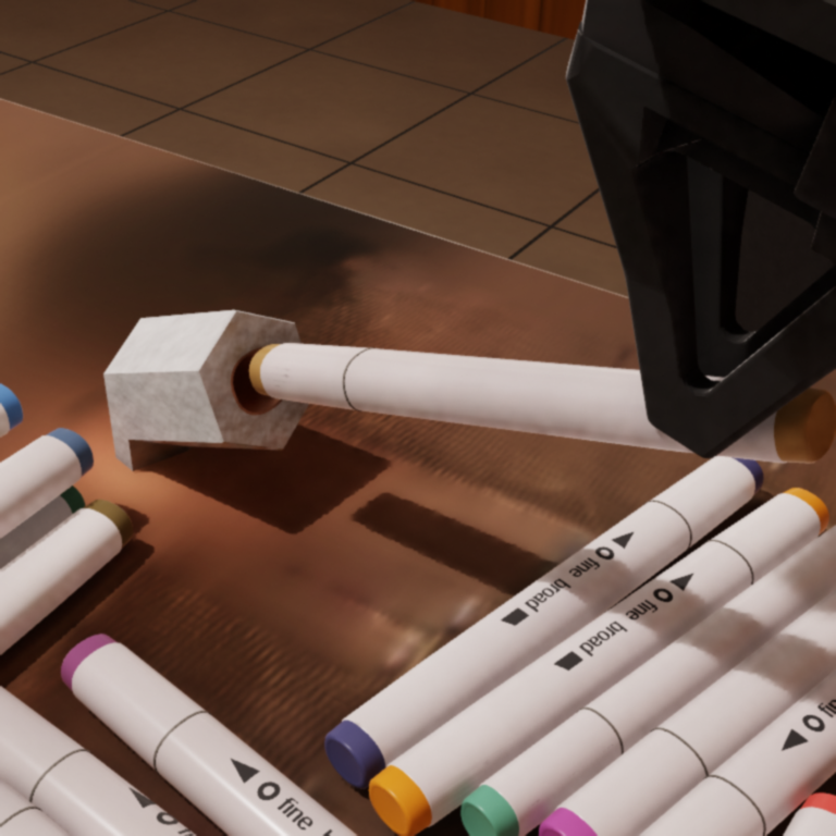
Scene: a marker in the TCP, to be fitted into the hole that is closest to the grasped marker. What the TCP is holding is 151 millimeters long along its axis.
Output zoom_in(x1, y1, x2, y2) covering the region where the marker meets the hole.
zoom_in(130, 230, 370, 470)
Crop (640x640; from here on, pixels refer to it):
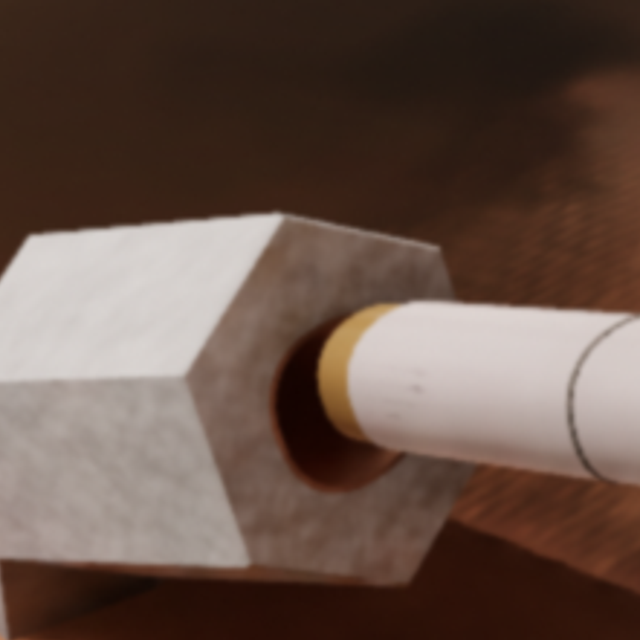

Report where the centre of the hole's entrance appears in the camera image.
(347, 403)

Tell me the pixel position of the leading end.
(369, 371)

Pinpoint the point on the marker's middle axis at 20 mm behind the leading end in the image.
(510, 385)

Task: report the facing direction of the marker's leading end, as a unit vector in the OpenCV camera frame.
[-0.74, -0.10, 0.67]

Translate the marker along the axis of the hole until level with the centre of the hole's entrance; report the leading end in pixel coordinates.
(332, 372)

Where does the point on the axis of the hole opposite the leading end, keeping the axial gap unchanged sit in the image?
(384, 402)

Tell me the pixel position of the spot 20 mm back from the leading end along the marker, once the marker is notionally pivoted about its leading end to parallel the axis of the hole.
(503, 366)

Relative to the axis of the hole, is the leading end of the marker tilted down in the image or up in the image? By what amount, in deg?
5 degrees up

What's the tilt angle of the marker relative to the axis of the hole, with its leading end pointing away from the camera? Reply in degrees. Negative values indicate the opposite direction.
-3

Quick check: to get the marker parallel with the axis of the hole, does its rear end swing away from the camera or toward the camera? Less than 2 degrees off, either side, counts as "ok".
toward

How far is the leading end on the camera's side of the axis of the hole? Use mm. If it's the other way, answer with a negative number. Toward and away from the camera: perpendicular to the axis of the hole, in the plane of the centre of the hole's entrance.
2

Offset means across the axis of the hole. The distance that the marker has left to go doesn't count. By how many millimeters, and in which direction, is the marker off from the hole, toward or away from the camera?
2 mm toward the camera
